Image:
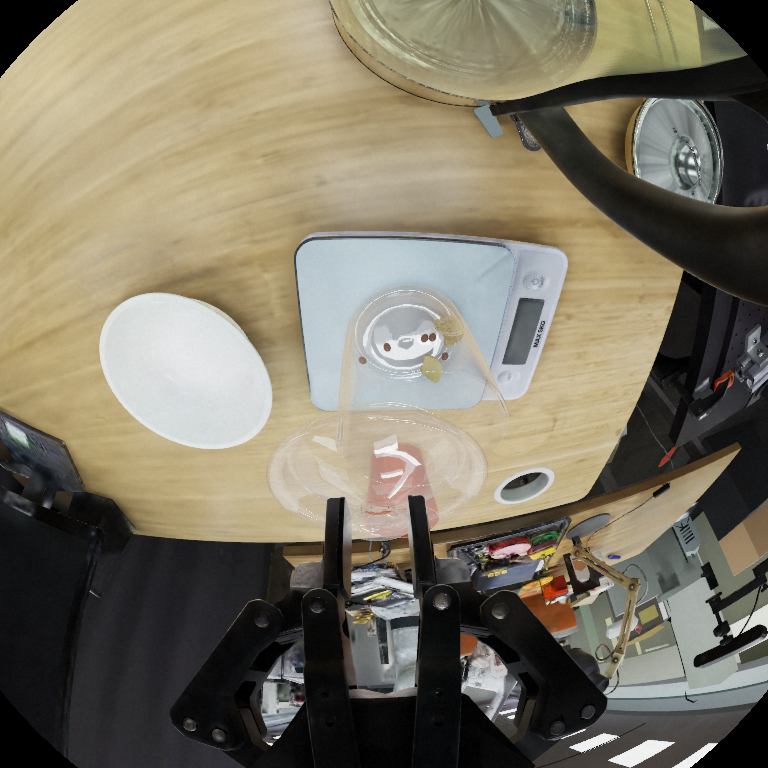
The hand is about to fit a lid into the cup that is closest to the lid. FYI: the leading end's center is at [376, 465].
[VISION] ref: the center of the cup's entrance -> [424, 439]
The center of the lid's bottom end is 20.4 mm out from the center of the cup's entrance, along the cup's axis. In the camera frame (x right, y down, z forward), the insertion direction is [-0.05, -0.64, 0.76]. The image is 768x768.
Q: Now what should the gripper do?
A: Move the lid 24 mm right and 11 mm farther from the camera. Then guide it straight in.
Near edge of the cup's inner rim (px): [421, 373]
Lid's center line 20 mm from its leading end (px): [378, 505]
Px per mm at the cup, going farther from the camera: 1.3
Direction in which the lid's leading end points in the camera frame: [-0.04, -0.65, 0.76]
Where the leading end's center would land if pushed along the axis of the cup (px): [375, 431]
